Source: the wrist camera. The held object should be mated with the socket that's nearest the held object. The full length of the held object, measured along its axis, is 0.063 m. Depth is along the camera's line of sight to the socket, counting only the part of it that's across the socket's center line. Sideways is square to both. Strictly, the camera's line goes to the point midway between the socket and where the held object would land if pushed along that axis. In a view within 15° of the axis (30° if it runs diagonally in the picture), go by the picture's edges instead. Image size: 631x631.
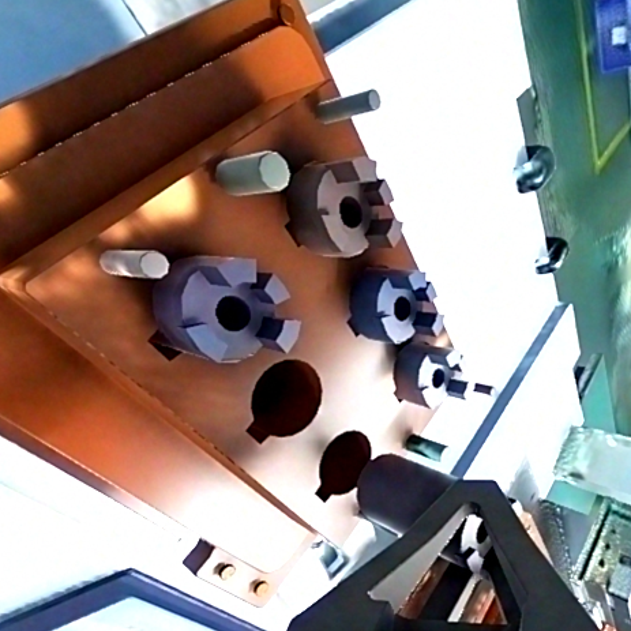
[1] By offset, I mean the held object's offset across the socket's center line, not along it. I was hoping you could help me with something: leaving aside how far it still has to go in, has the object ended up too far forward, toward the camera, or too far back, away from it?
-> back
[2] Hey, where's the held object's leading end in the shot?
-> (380, 484)
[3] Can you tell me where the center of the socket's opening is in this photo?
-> (344, 467)
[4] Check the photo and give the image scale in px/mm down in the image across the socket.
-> 2.4
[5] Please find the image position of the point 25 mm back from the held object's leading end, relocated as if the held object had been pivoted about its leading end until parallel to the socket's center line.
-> (425, 504)
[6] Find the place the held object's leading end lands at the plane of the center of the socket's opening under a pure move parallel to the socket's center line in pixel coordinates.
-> (354, 472)
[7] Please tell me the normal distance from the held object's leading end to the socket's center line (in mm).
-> 7.1
